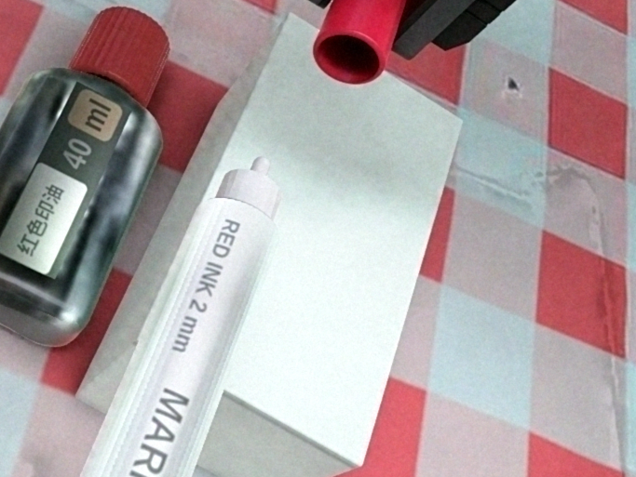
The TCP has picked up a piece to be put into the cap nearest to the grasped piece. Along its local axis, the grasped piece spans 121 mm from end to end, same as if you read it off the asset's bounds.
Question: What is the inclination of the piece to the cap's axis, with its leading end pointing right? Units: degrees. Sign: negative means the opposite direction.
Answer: 0

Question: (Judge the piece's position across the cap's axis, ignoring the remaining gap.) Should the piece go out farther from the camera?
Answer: No

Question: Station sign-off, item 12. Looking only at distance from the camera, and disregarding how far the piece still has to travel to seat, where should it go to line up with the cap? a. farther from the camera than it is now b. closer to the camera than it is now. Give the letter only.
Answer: b

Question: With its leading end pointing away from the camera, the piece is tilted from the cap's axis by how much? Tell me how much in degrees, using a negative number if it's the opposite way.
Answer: -1

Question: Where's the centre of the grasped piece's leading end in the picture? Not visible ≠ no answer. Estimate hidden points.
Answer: (264, 158)

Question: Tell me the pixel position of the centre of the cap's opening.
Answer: (347, 59)

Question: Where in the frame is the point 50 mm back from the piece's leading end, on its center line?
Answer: (160, 414)

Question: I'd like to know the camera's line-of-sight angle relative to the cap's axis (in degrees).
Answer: 46°

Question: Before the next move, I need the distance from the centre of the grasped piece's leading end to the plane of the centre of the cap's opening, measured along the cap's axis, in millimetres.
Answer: 27.1 mm

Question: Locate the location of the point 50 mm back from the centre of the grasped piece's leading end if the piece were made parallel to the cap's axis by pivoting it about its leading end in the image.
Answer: (159, 412)

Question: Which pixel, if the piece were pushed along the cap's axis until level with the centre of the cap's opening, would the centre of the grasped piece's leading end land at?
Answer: (308, 50)
